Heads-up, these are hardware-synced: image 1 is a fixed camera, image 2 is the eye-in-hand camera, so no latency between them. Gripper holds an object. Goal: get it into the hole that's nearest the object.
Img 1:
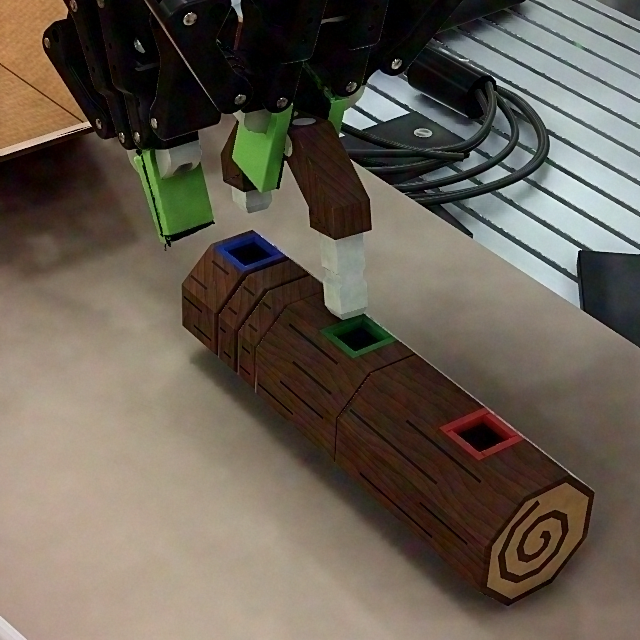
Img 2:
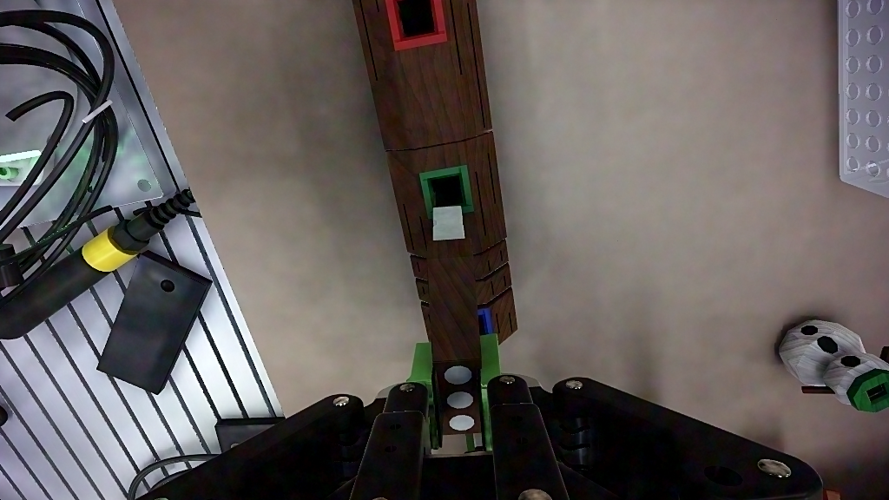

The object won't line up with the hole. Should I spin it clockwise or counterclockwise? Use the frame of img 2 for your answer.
Spin it 6° counterclockwise.
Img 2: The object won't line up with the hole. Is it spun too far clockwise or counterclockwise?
It's spun 6° too far clockwise.
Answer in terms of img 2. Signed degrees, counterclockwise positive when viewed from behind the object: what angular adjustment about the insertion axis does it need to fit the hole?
+6
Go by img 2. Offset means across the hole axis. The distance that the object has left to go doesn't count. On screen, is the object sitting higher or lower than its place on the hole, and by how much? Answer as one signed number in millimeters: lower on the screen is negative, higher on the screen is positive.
-9 mm
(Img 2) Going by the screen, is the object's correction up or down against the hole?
The correction is up on the screen.
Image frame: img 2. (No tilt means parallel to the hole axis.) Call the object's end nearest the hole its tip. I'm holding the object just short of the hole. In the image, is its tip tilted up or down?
Up
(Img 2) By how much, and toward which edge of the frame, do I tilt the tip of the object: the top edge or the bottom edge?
13° toward the bottom edge
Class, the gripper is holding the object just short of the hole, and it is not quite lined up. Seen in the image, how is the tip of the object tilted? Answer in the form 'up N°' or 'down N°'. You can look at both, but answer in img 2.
up 13°
